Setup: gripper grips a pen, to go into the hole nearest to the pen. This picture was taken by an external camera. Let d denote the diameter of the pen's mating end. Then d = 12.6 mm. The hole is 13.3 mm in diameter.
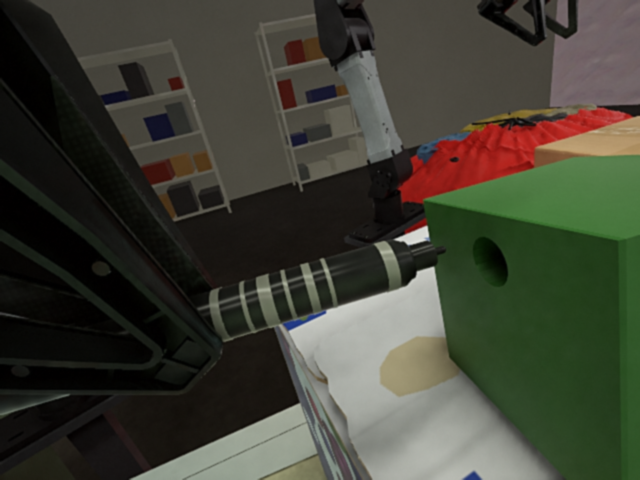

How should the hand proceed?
Move the pen 6 mm toward the bottom of the picture. Then push it straight in.
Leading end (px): x=445, y=248
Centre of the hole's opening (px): x=489, y=261
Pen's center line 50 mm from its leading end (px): x=255, y=304
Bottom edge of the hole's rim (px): x=499, y=287
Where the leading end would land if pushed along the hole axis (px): x=479, y=238
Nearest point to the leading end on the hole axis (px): x=455, y=272
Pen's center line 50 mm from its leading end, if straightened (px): x=256, y=305
